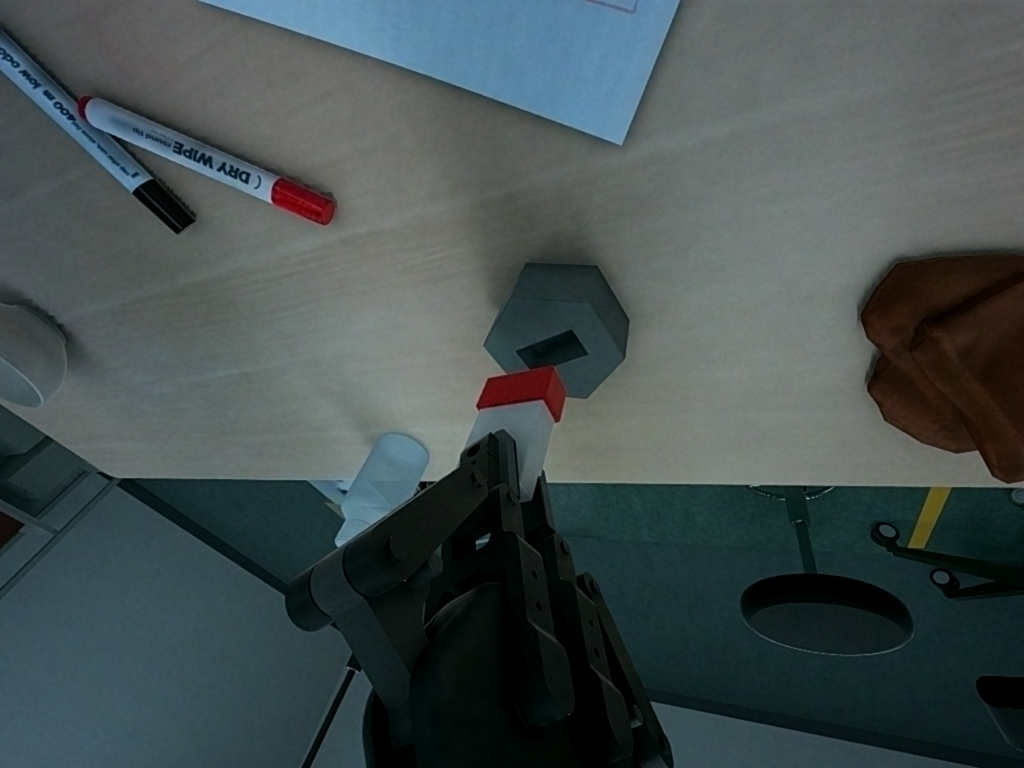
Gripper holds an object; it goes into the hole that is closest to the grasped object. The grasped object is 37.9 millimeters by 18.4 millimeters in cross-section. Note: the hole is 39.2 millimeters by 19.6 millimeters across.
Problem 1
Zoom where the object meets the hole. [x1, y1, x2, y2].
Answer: [440, 260, 640, 460]
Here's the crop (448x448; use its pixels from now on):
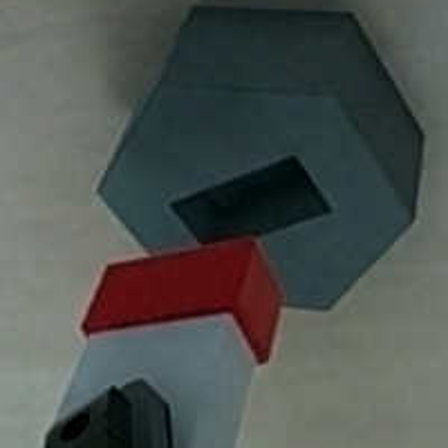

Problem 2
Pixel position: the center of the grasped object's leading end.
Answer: (194,278)

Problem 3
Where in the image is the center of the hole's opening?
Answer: (248,207)

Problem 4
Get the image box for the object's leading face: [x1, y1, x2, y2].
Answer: [105, 234, 286, 318]

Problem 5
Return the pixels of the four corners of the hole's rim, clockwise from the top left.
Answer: (167,203), (295,154), (333,211), (207,254)

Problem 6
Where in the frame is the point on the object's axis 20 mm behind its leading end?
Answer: (173,342)

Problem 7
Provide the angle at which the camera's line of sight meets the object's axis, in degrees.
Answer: 46

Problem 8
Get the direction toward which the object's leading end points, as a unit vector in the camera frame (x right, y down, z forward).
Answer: [0.25, -0.68, 0.69]

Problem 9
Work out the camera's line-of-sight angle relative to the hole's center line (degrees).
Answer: 42

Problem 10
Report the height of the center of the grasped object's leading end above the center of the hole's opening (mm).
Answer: 38.3

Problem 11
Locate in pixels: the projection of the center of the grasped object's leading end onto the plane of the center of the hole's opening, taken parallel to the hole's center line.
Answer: (228,174)

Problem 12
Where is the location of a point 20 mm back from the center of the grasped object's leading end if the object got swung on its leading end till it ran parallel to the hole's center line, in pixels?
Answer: (173,343)

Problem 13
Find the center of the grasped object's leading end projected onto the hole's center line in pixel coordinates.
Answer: (217,313)

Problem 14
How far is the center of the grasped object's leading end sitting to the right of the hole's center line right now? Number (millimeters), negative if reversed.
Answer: -7.4

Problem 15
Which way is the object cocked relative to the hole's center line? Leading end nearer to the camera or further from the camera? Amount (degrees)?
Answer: 1° further

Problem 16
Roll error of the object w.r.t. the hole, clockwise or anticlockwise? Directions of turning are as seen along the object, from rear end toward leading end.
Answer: Clockwise

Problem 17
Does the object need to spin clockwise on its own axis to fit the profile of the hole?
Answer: No

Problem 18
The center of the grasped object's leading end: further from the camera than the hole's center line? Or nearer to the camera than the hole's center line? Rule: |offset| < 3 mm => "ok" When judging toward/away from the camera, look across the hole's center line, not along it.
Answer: Nearer

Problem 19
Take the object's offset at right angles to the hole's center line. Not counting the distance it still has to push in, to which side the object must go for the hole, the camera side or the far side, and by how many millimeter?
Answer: To the far side, 8.8 mm.
